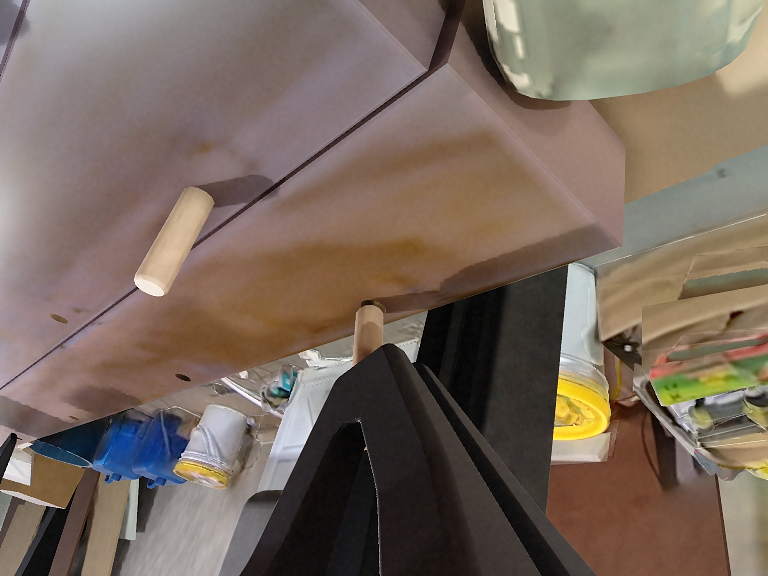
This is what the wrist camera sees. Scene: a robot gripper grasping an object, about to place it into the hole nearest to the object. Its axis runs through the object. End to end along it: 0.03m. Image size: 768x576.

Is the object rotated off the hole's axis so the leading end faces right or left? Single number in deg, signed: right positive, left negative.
-10
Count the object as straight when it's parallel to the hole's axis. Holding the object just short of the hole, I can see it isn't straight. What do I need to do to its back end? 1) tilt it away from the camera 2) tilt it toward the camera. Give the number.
1
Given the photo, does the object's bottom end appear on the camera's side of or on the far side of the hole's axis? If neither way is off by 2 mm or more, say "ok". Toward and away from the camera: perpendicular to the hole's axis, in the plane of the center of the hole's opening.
ok
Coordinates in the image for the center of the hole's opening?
(373, 307)
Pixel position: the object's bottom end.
(369, 312)
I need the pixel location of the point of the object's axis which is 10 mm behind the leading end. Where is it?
(368, 350)
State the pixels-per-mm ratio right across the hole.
4.9
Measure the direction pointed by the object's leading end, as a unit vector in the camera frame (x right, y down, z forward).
[0.02, -0.69, 0.73]
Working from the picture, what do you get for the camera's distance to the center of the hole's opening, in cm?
11.9 cm
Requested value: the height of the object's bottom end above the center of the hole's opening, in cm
0.17
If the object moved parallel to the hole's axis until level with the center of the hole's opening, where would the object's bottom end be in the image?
(371, 306)
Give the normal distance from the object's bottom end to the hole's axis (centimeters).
0.05
